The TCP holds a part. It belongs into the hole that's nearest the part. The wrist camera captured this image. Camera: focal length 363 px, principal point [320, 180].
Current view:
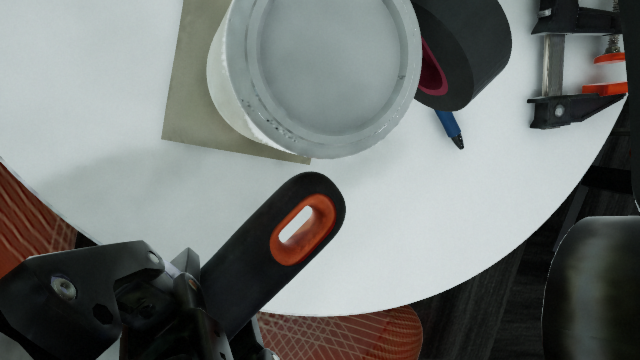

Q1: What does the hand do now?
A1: Swing the part's rear end 3 degrees away from the viewer, pivoting on its leading end. Shift the part 18.6 mm toward the top of the picture. Then slide it straight in.

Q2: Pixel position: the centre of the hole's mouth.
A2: [415, 60]

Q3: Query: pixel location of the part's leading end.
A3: [334, 185]

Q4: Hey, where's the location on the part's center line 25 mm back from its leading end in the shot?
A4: [298, 218]

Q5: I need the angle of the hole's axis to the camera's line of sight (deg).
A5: 60 degrees

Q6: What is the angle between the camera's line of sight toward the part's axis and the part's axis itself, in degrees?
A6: 79 degrees

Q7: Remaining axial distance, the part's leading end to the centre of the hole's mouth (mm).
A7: 78.9 mm

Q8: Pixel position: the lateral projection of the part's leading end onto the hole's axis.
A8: [309, 158]

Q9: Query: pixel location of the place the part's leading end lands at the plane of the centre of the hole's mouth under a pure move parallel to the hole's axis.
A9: [440, 85]

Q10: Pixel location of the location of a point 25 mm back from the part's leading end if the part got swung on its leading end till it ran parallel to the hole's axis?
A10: [298, 218]
